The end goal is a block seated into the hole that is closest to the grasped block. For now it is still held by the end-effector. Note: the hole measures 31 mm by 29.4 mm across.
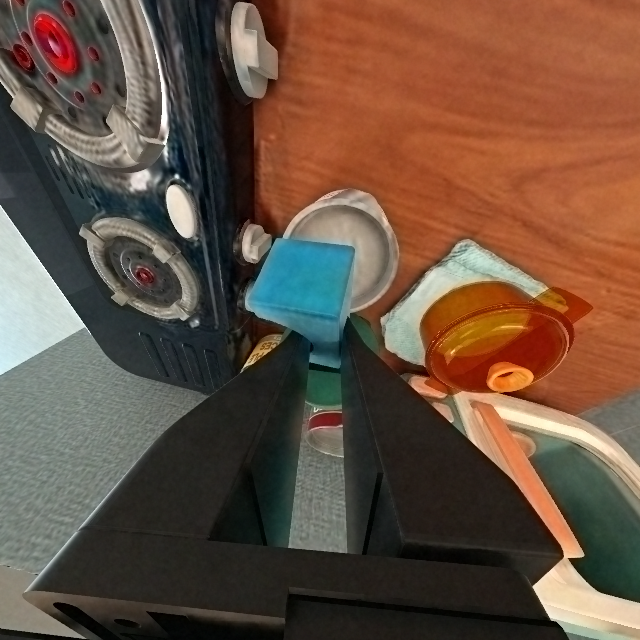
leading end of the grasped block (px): (319, 340)
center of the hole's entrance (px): (327, 350)
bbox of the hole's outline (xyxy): [301, 329, 351, 374]
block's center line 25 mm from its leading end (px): (315, 322)
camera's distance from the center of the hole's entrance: 14.2 cm
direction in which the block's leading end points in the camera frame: [0.09, 0.45, 0.89]
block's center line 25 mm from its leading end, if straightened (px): (314, 321)
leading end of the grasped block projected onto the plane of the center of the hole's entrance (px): (322, 351)
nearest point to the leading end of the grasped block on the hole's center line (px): (325, 338)

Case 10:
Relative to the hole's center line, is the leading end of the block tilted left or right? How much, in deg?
0 degrees

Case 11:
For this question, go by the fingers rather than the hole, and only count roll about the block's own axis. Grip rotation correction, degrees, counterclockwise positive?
+11°

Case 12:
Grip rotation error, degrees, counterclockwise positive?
-11°

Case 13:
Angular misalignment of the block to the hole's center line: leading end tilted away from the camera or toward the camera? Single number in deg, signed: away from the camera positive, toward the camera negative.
1

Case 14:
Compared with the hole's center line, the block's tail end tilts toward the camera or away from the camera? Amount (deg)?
1 degree toward

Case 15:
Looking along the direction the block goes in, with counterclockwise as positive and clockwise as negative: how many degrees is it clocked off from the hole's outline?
-5°

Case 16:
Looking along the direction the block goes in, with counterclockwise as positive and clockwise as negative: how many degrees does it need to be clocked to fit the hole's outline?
5°
